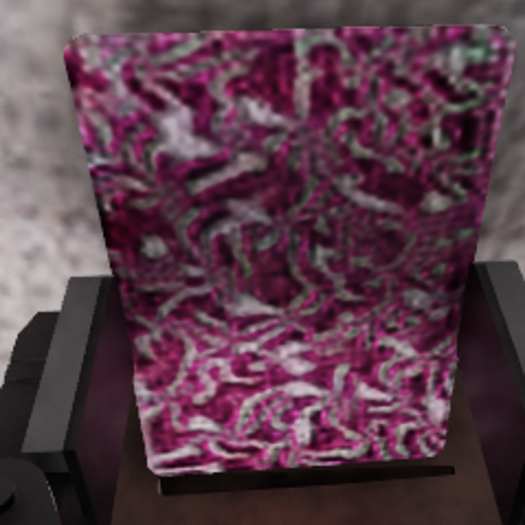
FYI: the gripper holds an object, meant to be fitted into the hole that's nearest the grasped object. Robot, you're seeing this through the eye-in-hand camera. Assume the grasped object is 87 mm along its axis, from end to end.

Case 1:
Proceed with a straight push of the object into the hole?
Not yet. Swing the object's rear end 3 deg right and 9 deg closer to the camera, pivoting on its leading end. Shift the object 2.3 mm right. Then slide it straight in.
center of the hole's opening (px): (308, 480)
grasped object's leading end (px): (297, 466)
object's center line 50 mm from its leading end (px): (294, 264)
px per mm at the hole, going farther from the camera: 4.5
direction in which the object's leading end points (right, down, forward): [0.01, 0.75, 0.66]
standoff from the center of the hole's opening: 5.8 mm
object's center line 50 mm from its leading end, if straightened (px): (307, 299)
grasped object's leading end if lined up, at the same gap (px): (309, 465)
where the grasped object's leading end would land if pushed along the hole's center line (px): (296, 480)
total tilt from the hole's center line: 9 deg
